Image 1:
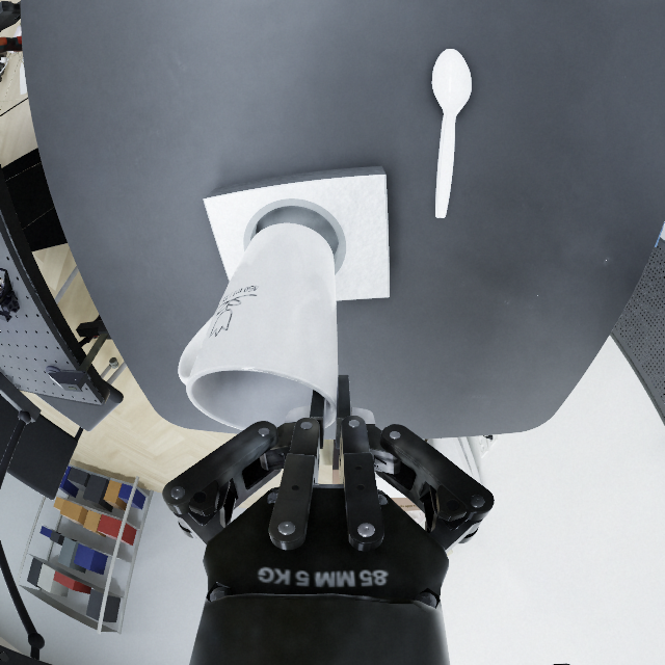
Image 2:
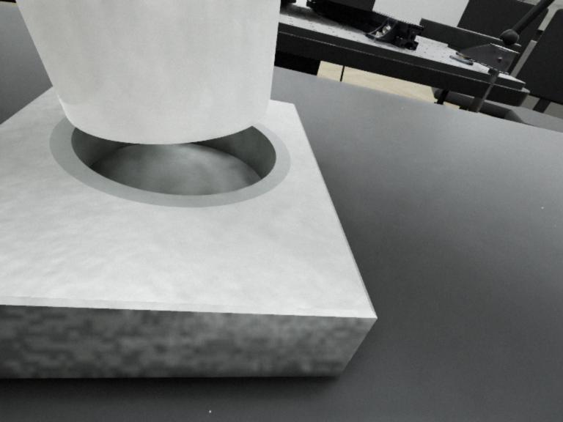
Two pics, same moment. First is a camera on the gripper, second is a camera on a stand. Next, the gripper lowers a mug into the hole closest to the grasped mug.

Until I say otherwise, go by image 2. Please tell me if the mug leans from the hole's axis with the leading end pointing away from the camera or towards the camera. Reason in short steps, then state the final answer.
If it were straight, the mug would be seen about 68° from end-on
It's seen about 72° from end-on
Its tail end leans 72 - 68 = 4° away from the camera, so its leading end points towards the camera
So: Towards
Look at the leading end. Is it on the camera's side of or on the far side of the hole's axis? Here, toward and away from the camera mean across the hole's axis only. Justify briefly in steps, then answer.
Image 2: leading end at (175, 105), hole at (183, 139)
Image 1: leading end at (290, 258), hole at (293, 247)
Let g be the gap along the axis, d the offset away from image 2's camera, and s the offset to the right in image 2
s ≈ -3.2 mm
In image 2 it looks 11.8 mm out along the axis: 0.89 g + 0.45 d + 0.01 s = 11.8
In image 1 it looks -0.4 mm across the axis (right is positive): -0.86 d - 0.51 s = -0.4
Solving: g = 12.1 mm, d = 2.4 mm
So: Far side
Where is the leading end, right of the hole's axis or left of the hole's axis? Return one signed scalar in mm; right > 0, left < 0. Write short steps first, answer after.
Leading end at (175, 105), hole at (183, 139)
Gap along the axis ≈ 12.1 mm
Pushed straight in, it lands at (174, 136)
Its miss has a component of 8.9 px left
Scale that way ≈ 2.73 px/mm
Offset = 8.9 / 2.73 = 3.3 mm
So: -3.3
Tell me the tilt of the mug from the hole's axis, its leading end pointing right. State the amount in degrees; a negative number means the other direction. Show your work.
Leading end at (175, 105)
30 mm back along its center line: (161, 9)
If it were straight, that would be at (177, 12)
The difference has a component of 16.4 px left
At about 3.46 px/mm, that's 16.4 / 3.46 = 4.7 mm
Its tail end leans asin(4.7 / 30) = 9° that way, so its leading end points right
So: 9
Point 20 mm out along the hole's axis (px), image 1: (290, 259)
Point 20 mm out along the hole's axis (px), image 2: (185, 87)
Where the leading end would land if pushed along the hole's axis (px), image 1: (292, 251)
